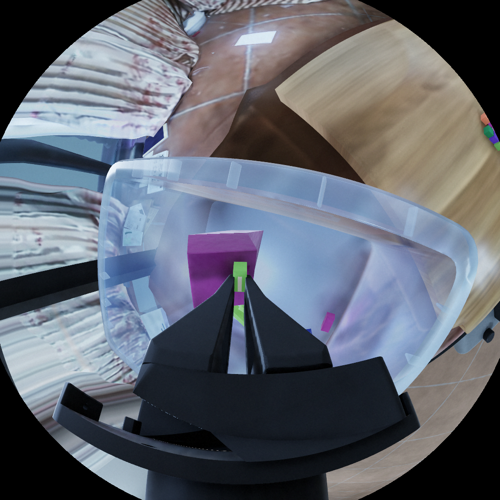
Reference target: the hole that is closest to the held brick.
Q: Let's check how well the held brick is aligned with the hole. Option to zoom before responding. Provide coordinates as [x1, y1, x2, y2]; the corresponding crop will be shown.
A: [180, 210, 280, 310]
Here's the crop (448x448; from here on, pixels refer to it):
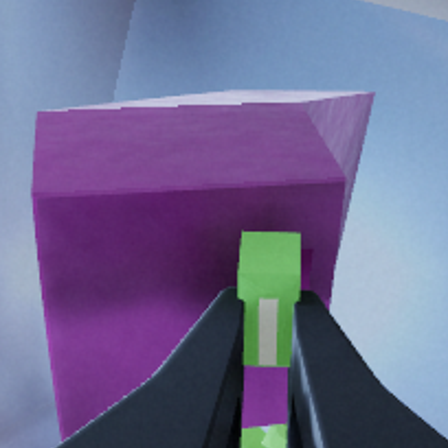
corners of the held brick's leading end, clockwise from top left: (242, 231), (300, 233), (296, 323), (242, 321)
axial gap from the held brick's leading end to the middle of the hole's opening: 4.0 mm
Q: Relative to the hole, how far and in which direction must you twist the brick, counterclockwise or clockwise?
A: Twist it 2.6° clockwise.
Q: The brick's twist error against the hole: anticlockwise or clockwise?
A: The twist error is anticlockwise.
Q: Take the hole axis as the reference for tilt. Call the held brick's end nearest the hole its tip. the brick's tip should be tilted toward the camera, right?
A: yes
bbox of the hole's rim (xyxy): [244, 248, 313, 346]
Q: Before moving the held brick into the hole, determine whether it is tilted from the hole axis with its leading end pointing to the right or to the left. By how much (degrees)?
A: right, 13.5°
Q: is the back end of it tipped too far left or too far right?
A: left
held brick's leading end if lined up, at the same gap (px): (283, 314)
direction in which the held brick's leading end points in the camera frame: [-0.02, -0.50, 0.87]
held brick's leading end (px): (270, 279)
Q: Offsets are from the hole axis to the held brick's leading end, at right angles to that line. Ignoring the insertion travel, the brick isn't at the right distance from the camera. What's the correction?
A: Move it farther from the camera.
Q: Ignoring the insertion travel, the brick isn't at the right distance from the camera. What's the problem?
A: It's too close to the camera.
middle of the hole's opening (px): (277, 298)
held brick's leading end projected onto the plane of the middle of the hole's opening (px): (264, 263)
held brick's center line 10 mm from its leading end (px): (268, 323)
